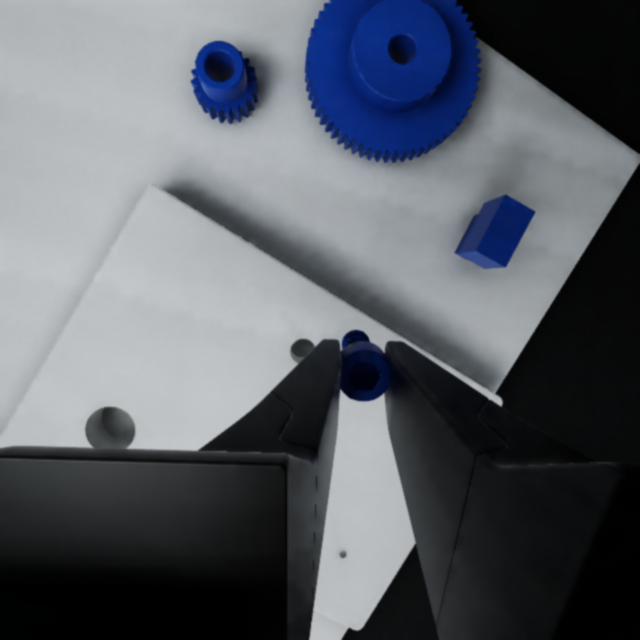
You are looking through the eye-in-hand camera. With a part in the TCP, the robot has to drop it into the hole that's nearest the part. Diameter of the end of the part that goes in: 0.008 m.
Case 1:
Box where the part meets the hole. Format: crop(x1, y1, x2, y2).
crop(240, 240, 420, 420)
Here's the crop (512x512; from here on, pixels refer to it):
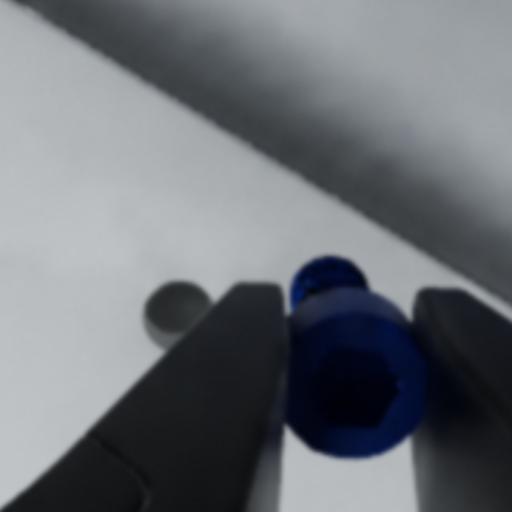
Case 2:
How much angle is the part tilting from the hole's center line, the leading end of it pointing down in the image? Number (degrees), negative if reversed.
-8
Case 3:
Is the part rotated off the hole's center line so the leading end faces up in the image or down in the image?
Up
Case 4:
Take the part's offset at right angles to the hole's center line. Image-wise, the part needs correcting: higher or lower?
Lower
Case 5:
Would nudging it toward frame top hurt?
Yes
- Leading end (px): (328, 292)
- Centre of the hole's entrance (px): (180, 316)
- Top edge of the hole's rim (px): (180, 280)
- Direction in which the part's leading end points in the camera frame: [0.01, -0.22, 0.98]
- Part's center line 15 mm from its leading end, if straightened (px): (355, 314)
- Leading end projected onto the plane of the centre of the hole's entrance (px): (288, 259)
